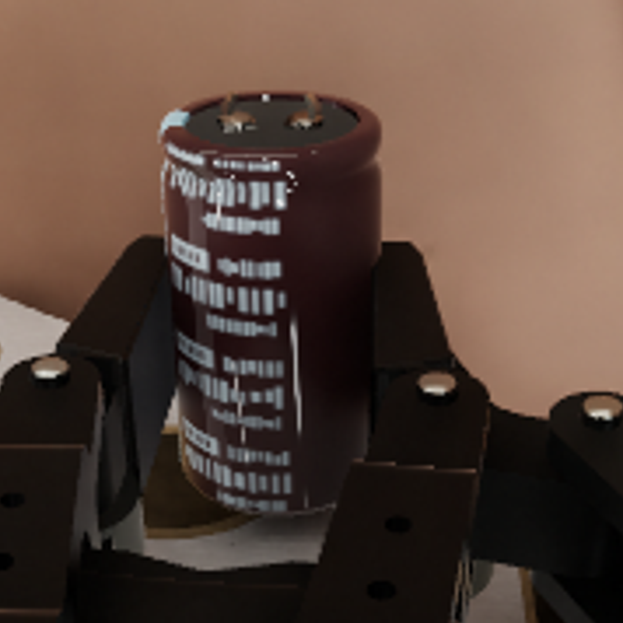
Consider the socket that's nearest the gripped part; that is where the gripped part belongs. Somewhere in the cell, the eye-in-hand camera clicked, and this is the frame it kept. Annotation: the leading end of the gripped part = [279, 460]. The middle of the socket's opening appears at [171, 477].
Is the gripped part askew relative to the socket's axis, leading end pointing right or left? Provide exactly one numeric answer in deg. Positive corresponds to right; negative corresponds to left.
1
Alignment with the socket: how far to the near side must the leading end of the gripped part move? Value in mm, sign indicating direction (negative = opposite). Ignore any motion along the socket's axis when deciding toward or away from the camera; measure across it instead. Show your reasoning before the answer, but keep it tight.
Leading end at [279, 460], socket at [171, 477]
Gap along the axis ≈ 6.5 mm
Pushed straight in, it lands at [280, 492]
Its miss has a component of 17.7 px to the near side
Scale that way ≈ 2.91 px/mm
Offset = 17.7 / 2.91 = 6.1 mm
Answer: -6.1
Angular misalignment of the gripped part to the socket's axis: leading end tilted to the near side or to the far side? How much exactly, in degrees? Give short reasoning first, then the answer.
If it were straight, the gripped part would be seen about 60° from end-on
It's seen about 54° from end-on
Its back end leans 60 - 54 = 6° to the near side, so its leading end points to the far side
Answer: 6° to the far side
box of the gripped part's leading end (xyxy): [182, 408, 377, 519]
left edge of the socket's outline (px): [73, 476]
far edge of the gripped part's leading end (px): [273, 408]
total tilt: 6°
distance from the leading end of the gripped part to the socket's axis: 19.5 mm
